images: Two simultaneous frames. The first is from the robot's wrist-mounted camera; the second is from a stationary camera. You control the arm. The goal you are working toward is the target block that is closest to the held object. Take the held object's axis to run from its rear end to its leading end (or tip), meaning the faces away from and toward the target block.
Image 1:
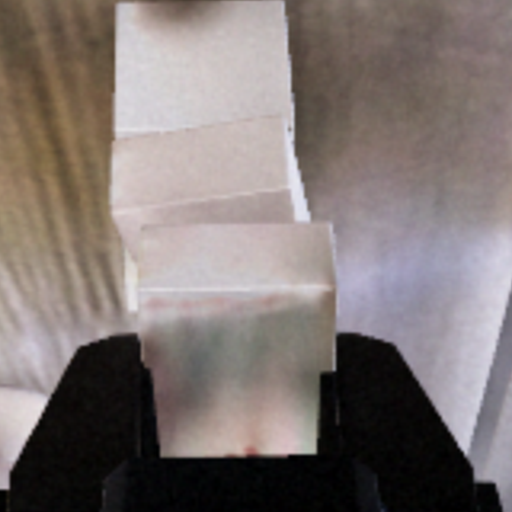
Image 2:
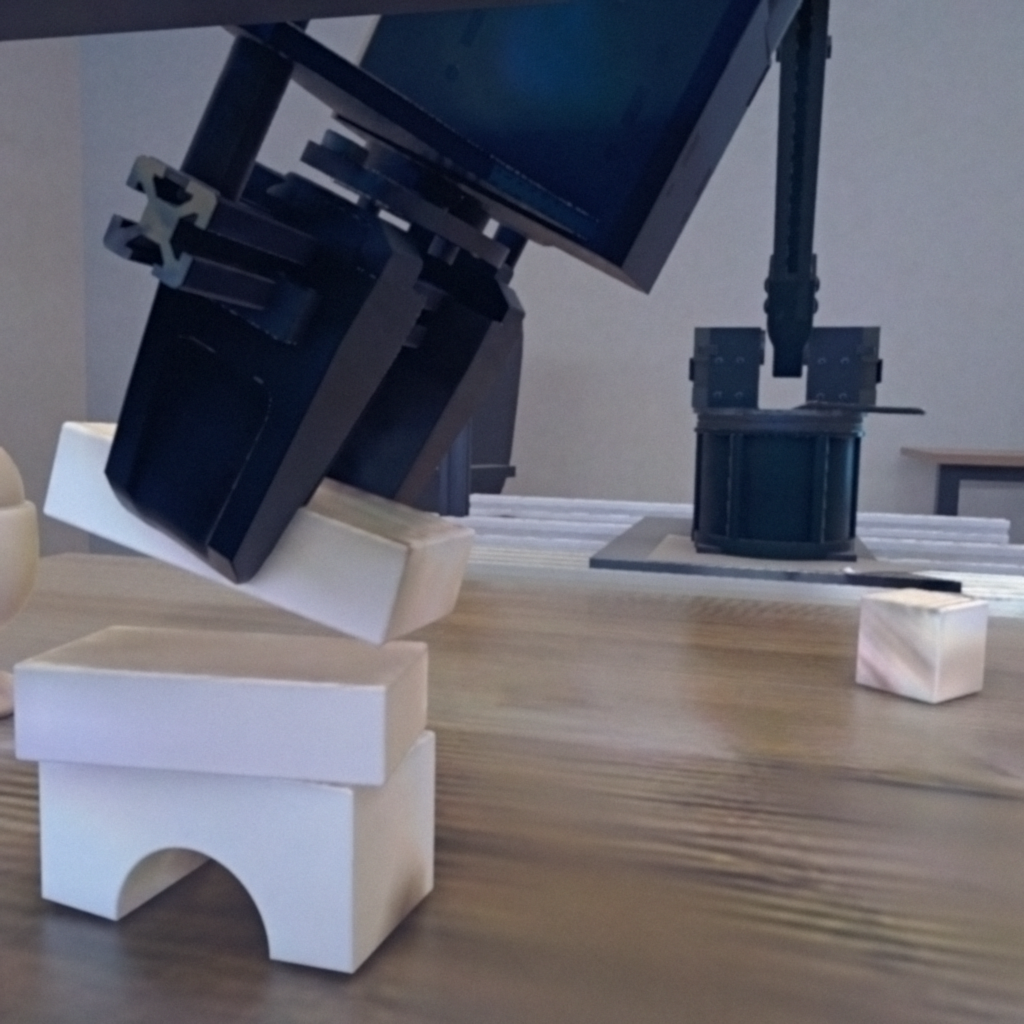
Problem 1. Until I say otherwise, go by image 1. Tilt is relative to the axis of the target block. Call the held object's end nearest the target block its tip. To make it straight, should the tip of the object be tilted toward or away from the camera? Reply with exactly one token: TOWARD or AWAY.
TOWARD

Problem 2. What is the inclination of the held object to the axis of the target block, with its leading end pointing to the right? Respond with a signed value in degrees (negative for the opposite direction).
1

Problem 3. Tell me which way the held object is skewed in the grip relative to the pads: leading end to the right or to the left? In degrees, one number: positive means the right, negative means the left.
0

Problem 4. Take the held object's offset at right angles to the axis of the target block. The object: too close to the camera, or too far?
Too close

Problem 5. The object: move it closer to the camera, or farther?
Farther

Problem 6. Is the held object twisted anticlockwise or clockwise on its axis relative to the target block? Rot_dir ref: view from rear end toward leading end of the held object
Clockwise
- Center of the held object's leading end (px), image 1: (239, 357)
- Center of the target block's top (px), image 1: (232, 296)
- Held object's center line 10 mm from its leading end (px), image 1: (239, 402)
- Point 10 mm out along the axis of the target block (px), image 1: (234, 346)
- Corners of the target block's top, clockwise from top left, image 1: (106, 214), (292, 187), (336, 363), (186, 380)
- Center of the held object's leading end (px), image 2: (254, 566)
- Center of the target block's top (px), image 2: (233, 652)
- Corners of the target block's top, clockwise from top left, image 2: (7, 664), (111, 624), (430, 641), (387, 687)
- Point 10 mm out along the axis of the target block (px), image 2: (233, 591)
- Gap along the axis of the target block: 14.5 mm
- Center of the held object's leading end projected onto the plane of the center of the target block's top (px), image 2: (254, 655)
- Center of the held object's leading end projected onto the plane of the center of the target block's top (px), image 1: (235, 283)

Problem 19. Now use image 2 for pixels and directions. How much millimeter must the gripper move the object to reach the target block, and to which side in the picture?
3.4 mm to the left

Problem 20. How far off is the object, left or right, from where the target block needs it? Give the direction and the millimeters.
3.4 mm right

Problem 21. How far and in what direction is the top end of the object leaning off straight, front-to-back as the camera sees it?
7° toward the camera

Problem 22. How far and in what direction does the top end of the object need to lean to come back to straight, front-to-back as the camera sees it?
7° away from the camera
